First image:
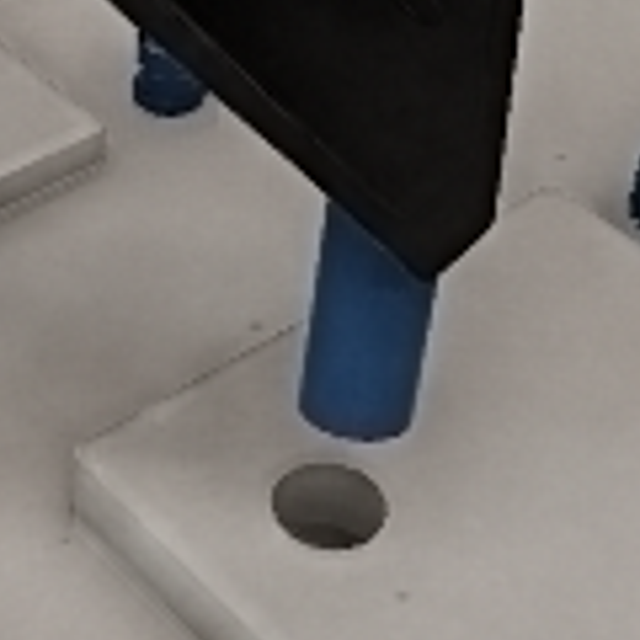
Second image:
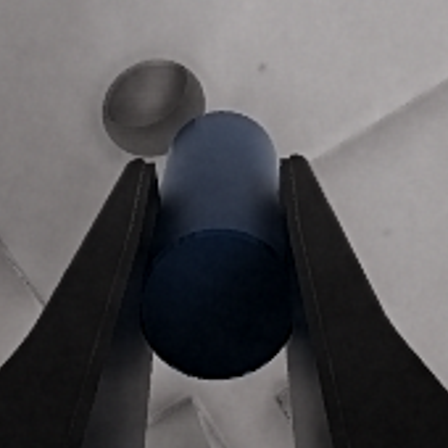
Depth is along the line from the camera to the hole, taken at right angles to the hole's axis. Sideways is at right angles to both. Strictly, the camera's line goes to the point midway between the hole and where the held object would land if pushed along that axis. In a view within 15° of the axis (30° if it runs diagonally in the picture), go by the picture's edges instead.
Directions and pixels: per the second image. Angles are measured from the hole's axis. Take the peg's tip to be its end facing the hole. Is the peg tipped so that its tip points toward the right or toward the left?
Its tip points toward the right.
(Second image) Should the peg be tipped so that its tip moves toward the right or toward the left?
Its tip should move toward the left.
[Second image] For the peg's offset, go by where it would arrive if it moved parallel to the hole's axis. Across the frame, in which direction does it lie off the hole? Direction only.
right
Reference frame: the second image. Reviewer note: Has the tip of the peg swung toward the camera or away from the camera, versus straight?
The tip has swung 13° away from the camera.
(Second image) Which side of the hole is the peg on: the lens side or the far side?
the far side
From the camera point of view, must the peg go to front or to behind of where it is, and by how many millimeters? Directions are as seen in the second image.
To front, 2.4 mm
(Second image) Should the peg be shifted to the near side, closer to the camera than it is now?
Yes
